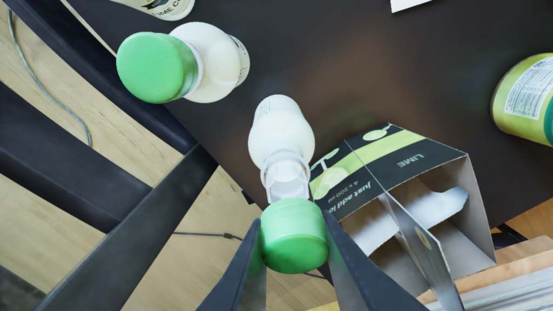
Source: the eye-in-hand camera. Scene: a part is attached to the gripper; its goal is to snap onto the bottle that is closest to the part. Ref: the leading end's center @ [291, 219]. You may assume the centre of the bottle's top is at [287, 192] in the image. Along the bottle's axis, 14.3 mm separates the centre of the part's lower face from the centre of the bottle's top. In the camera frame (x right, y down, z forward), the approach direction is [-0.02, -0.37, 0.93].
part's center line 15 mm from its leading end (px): [295, 252]
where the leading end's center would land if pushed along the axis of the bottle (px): [289, 201]
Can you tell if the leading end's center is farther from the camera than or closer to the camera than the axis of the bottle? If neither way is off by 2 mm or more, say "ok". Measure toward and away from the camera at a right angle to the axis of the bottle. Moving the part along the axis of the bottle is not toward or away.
farther
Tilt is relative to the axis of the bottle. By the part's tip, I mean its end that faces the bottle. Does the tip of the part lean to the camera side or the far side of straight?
It leans to the camera side, by 14°.
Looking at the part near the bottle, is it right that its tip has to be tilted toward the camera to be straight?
No
